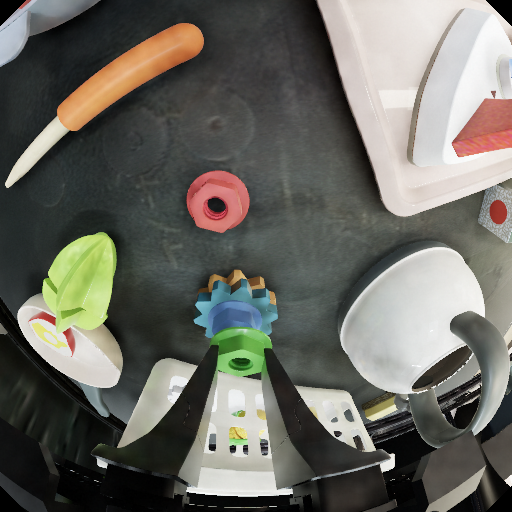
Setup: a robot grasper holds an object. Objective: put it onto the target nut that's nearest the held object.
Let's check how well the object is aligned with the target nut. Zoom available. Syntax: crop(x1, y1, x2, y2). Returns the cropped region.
crop(160, 280, 280, 400)
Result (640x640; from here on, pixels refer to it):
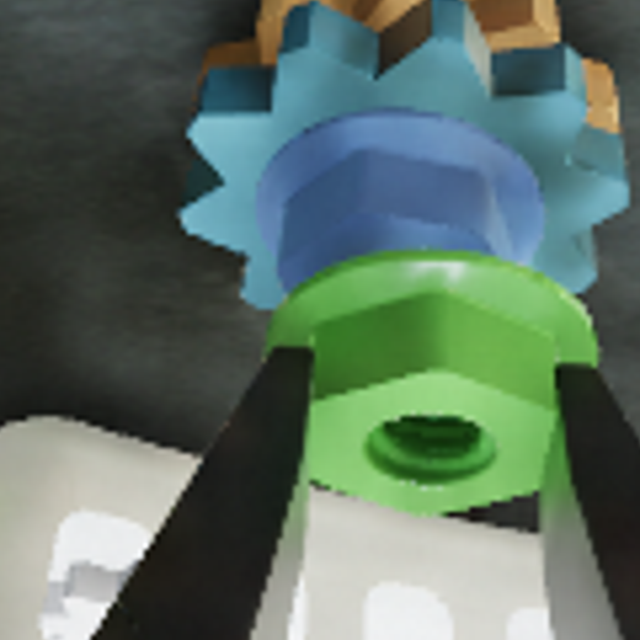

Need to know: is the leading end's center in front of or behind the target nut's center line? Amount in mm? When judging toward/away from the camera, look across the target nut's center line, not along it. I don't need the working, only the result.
2.9 mm in front

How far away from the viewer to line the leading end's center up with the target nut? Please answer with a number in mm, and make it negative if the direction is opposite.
+2.9

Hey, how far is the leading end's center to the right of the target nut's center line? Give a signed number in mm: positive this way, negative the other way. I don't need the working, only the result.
+3.9

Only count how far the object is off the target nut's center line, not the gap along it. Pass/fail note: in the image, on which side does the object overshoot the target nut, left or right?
Right

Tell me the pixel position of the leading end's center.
(431, 352)

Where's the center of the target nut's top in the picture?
(396, 292)

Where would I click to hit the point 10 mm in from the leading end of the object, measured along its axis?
(430, 432)

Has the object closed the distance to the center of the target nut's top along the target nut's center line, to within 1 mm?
No

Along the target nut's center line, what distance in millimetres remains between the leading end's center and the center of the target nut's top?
10.4 mm

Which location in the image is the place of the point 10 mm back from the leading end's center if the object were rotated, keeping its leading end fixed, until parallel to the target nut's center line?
(429, 432)
